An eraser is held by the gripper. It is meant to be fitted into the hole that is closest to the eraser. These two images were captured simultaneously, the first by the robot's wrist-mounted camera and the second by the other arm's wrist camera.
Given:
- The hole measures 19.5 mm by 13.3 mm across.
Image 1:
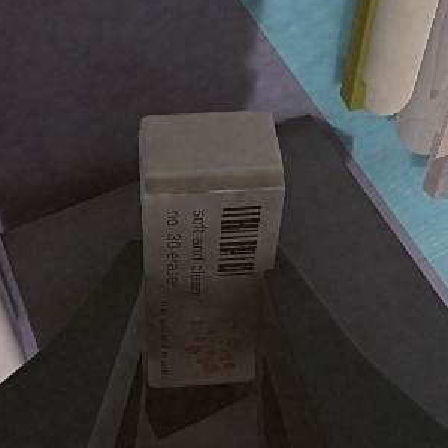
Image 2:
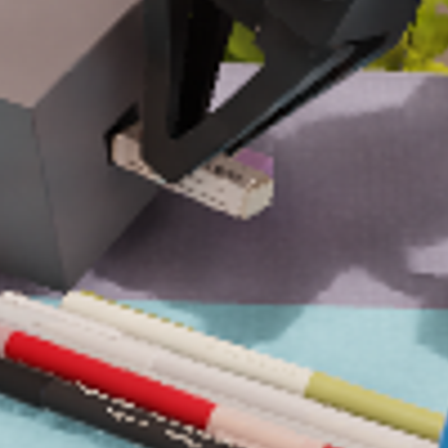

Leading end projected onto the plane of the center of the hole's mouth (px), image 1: [199, 360]
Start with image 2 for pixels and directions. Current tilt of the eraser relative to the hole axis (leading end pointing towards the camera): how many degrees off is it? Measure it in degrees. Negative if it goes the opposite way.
1.0
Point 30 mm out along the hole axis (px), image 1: [200, 282]
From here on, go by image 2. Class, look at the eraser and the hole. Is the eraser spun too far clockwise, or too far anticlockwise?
clockwise
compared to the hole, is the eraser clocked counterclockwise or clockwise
clockwise
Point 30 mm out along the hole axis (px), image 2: [203, 159]
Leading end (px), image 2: [125, 140]
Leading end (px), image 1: [199, 356]
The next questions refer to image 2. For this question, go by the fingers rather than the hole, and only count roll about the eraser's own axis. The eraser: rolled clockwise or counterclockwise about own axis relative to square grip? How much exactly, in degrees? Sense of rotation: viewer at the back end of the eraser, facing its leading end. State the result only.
6.4° counterclockwise
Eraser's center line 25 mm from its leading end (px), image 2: [190, 168]
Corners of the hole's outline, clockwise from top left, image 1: [123, 357], [234, 307], [274, 383], [157, 441]
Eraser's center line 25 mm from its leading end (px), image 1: [204, 267]
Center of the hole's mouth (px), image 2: [122, 133]
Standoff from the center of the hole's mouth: 1.5 mm
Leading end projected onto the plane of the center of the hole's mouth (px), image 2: [121, 138]
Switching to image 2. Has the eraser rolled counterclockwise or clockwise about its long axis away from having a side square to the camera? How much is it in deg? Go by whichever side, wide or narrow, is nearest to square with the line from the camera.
Can't tell exactly from this view: somewhere between 8.0° counterclockwise and 49.0° counterclockwise. A closer look or another angle would help.
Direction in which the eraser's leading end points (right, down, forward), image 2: [-0.86, -0.42, 0.29]
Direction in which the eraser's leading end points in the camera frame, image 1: [-0.01, 0.76, 0.65]
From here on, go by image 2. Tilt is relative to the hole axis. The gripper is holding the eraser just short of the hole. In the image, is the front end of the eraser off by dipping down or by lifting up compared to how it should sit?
up
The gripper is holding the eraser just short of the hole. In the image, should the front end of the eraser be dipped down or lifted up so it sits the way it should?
down
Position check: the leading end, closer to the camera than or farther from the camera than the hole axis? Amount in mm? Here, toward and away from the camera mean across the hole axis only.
0.3 mm farther
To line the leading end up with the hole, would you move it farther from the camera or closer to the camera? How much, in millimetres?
0.3 mm closer
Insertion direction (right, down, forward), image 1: [0.00, 0.69, 0.72]
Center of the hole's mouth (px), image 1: [198, 370]
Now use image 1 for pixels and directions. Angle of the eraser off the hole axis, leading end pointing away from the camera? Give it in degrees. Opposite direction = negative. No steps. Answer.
-5.4
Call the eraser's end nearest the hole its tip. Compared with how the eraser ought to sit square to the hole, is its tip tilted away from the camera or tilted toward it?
Toward it
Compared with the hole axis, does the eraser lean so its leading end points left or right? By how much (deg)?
0.5° left
